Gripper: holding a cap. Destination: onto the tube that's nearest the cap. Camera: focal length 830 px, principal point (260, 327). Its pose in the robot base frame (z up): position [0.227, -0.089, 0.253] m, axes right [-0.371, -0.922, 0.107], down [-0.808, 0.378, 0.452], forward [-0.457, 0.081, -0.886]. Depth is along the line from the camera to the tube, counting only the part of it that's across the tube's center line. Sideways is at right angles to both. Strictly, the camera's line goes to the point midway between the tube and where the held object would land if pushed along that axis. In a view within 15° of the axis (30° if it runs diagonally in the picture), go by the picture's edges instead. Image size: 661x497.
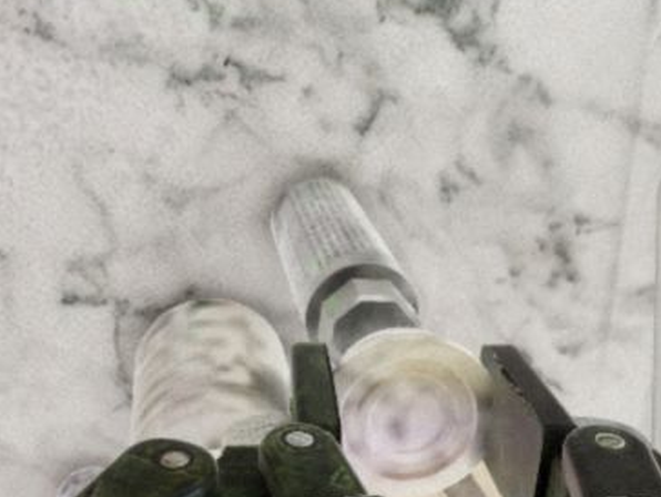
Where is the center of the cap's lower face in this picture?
(398, 390)

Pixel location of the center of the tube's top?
(372, 338)

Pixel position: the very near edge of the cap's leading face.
(371, 332)

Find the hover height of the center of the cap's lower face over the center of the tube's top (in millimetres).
26.1 mm

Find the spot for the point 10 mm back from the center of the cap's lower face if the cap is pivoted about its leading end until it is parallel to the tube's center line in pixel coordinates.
(411, 416)

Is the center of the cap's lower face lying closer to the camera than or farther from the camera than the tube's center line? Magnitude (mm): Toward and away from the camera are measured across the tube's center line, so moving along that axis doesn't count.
Closer, 1.7 mm

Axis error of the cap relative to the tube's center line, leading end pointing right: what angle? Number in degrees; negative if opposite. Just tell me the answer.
5

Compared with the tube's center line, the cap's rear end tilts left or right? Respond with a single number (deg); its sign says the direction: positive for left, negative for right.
5

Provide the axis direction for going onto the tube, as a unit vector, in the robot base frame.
[0.00, 0.00, -1.00]

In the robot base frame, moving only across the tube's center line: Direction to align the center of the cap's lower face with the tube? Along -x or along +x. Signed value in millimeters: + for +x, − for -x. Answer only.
-1.7

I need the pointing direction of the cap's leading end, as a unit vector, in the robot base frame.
[-0.11, -0.09, -0.99]

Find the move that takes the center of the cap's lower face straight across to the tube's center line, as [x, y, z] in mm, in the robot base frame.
[-1.7, 0.0, 0.0]

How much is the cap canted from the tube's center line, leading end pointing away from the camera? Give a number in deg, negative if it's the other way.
7

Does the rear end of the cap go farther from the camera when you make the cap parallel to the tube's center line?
Yes
